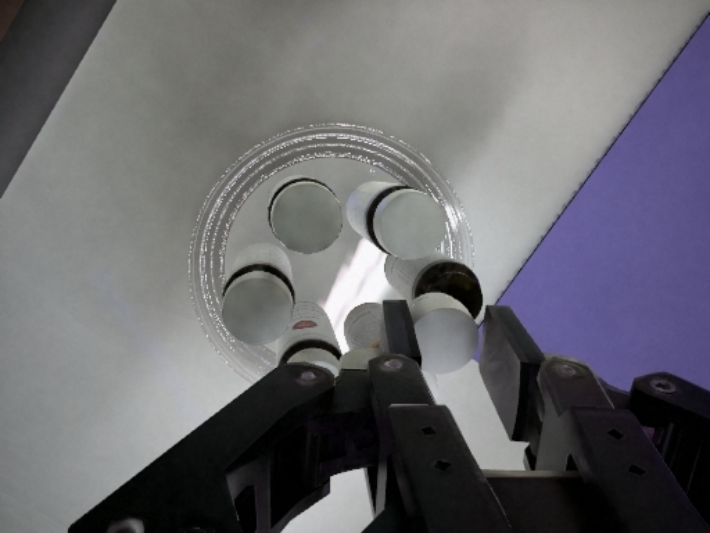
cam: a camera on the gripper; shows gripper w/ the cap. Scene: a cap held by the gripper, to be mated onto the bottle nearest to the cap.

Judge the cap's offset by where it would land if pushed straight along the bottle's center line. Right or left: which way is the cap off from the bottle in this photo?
It's off to the left.

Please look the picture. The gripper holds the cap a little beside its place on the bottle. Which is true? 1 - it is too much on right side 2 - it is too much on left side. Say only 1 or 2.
2

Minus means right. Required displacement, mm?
-11.5 mm

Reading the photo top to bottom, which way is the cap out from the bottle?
Toward the bottom

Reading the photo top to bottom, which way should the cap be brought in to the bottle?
Toward the top

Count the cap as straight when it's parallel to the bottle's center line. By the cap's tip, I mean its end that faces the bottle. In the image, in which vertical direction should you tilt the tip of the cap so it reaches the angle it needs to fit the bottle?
Down

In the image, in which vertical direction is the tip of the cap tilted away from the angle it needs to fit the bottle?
Up
